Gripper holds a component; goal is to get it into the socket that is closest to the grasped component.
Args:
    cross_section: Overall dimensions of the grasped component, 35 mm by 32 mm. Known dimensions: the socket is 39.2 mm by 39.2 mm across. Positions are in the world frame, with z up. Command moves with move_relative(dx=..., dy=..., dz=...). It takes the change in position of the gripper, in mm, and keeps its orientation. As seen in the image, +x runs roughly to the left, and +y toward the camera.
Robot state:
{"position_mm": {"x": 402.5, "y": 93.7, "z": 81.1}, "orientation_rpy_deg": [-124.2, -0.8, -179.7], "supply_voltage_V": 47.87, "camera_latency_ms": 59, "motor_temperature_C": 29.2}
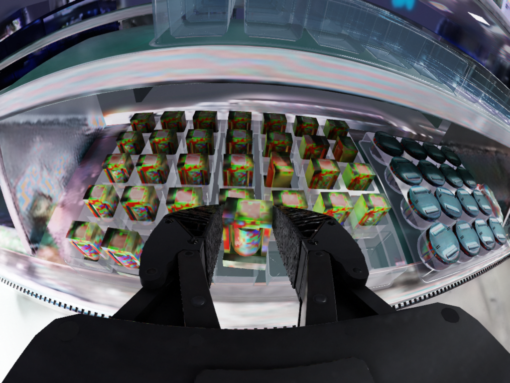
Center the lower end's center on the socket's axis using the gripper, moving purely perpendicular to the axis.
move_relative(dx=9.5, dy=-0.7, dz=0.0)
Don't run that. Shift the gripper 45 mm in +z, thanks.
move_relative(dx=0.0, dy=0.0, dz=45.0)
